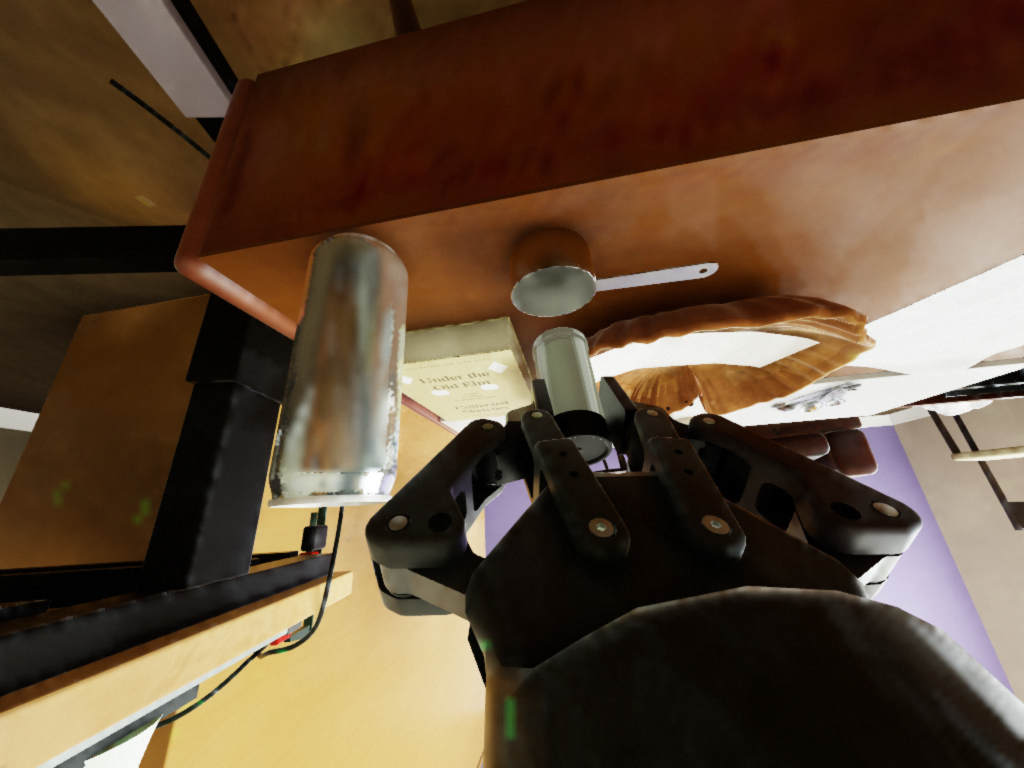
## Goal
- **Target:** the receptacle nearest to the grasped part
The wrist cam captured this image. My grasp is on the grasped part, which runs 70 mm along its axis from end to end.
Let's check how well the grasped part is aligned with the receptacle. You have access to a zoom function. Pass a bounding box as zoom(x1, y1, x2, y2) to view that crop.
zoom(430, 190, 730, 490)
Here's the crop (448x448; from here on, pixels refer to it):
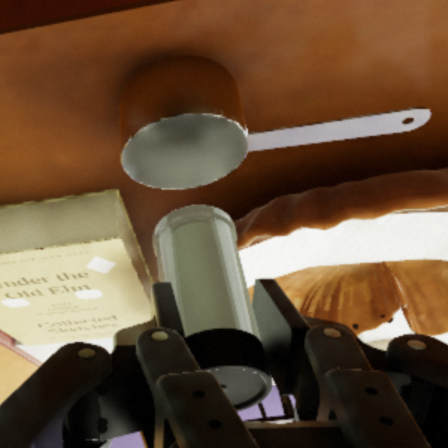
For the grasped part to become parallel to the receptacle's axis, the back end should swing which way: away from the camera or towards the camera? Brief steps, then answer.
If it were straight, the grasped part would be seen about 65° from end-on
It's seen about 45° from end-on
Its back end leans 65 - 45 = 20° towards the camera, so its leading end points away from the camera
Answer: away
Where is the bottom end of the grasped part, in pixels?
[193, 236]
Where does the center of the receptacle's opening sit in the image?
[184, 155]
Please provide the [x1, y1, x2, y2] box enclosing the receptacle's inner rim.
[122, 114, 247, 188]
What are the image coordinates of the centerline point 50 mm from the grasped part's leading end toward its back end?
[211, 339]
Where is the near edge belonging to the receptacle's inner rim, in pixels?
[179, 115]
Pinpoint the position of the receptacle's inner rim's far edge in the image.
[188, 187]
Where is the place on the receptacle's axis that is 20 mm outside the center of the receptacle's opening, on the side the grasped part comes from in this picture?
[189, 196]
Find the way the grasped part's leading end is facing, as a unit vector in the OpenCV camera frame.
[-0.03, -0.76, 0.65]
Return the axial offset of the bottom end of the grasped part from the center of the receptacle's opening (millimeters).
38.0 mm
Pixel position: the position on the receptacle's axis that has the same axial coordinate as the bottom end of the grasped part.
[193, 236]
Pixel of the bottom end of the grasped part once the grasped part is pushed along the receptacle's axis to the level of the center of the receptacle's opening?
[184, 156]
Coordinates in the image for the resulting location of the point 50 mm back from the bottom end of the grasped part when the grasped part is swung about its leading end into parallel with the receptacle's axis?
[207, 359]
